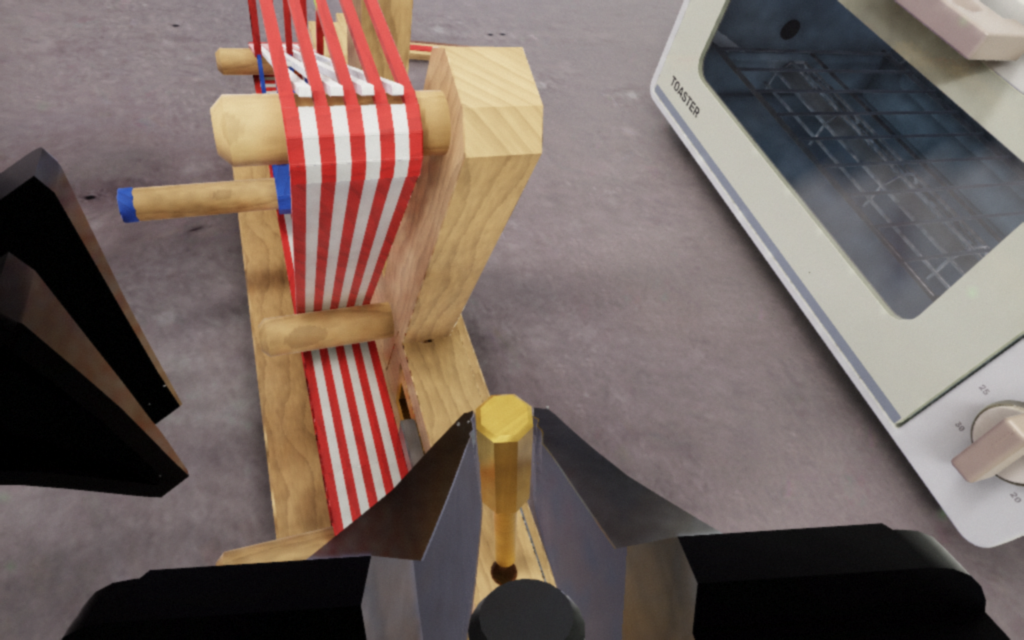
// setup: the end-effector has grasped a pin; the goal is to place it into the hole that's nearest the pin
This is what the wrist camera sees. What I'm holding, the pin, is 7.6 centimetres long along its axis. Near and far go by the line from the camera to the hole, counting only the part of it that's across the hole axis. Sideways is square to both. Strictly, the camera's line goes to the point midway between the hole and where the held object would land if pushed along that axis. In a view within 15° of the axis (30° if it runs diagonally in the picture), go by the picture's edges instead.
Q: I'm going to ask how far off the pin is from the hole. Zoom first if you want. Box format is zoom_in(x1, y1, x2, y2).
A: zoom_in(460, 510, 560, 610)
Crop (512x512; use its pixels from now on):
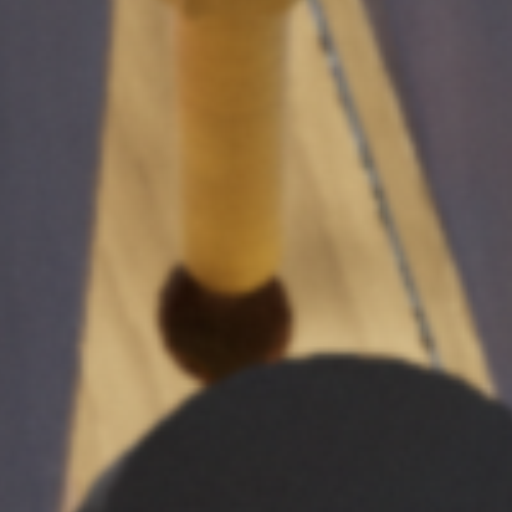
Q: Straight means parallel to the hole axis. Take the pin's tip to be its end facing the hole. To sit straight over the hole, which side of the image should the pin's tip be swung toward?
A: Left
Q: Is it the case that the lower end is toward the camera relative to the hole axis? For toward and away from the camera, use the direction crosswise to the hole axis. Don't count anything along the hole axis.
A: No
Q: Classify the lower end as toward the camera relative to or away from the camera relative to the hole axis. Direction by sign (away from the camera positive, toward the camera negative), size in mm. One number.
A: +2.5
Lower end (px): x=232, y=250
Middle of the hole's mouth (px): x=225, y=316
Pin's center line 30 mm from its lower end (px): x=230, y=20
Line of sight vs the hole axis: 20 degrees
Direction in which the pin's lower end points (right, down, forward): [0.00, 0.67, 0.75]
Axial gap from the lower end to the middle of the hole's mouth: 2.4 mm
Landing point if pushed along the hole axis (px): x=224, y=263
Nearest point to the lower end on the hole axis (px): x=233, y=303
